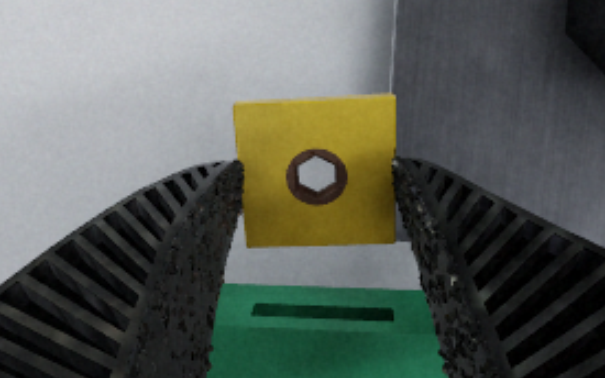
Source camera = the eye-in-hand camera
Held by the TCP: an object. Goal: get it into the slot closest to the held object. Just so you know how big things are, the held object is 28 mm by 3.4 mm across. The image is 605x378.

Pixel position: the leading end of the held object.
[319, 242]
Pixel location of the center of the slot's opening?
[321, 312]
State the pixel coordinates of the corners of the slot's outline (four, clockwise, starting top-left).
[254, 303], [393, 308], [394, 321], [250, 315]
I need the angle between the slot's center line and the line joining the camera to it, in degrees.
51 deg
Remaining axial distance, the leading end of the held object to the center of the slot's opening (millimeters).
16.6 mm
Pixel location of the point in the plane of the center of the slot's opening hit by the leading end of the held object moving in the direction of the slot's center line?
[322, 312]
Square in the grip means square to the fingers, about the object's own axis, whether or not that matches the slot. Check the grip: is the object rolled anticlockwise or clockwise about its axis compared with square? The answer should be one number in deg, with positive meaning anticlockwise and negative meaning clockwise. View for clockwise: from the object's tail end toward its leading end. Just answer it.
1
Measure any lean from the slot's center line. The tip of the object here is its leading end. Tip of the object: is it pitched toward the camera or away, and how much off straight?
Toward, 3°
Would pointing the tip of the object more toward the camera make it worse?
Yes
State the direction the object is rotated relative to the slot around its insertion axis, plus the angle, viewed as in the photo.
counterclockwise, 5°
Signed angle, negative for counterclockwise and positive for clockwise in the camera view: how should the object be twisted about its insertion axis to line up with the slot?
5°
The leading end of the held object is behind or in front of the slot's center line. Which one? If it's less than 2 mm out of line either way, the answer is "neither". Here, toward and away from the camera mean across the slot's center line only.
neither
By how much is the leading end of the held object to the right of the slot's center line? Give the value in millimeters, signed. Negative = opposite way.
0.2
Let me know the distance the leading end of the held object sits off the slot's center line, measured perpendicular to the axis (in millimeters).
0.3 mm
